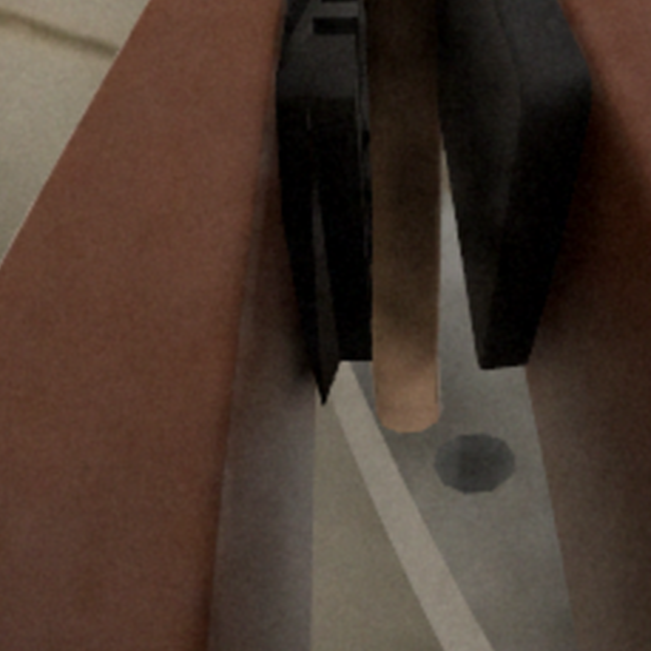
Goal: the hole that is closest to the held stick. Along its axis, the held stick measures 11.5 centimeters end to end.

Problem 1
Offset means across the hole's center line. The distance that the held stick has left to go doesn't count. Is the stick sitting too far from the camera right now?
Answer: Yes
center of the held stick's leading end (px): (408, 412)

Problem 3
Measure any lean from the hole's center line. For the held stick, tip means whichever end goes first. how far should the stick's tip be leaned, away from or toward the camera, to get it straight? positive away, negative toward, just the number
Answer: +9°

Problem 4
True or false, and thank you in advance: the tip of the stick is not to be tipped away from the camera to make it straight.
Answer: False
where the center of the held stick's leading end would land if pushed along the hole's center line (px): (408, 440)
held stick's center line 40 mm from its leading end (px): (400, 96)
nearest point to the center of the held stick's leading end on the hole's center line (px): (478, 434)

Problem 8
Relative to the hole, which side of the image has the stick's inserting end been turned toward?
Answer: Right

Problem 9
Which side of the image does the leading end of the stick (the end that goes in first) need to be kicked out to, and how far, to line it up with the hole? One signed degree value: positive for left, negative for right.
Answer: 2°
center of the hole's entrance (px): (475, 462)
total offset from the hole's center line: 8.3 mm
